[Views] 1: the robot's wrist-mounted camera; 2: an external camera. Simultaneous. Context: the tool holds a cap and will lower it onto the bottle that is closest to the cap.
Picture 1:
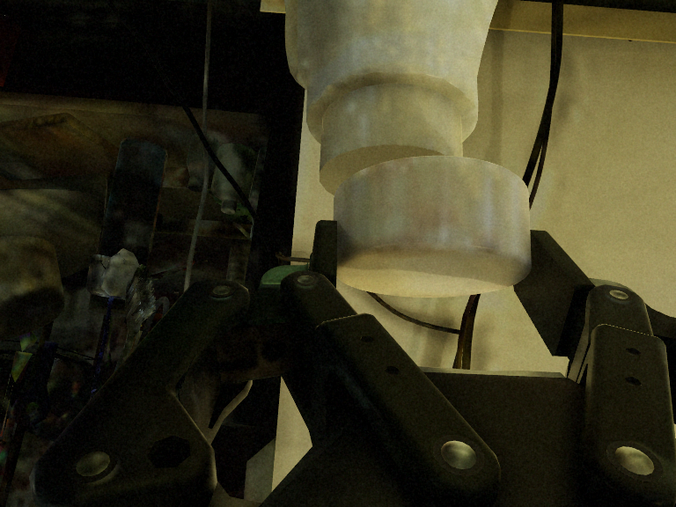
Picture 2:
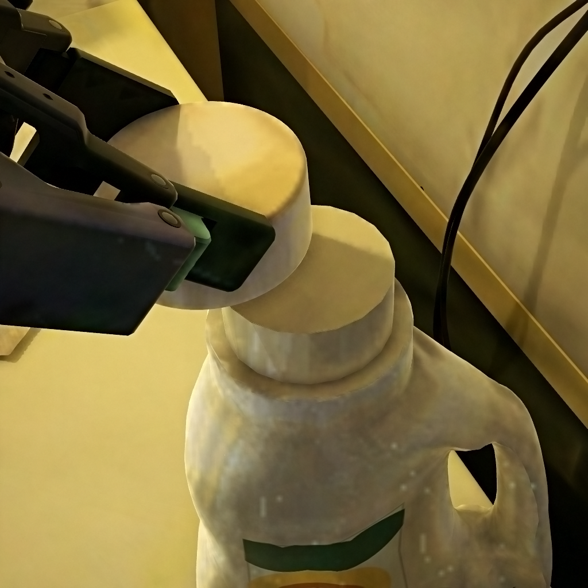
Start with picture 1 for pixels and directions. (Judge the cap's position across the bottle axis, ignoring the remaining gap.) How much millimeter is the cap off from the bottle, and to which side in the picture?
13.2 mm to the right

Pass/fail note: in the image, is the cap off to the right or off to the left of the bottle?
Off to the right

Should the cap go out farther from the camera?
Yes
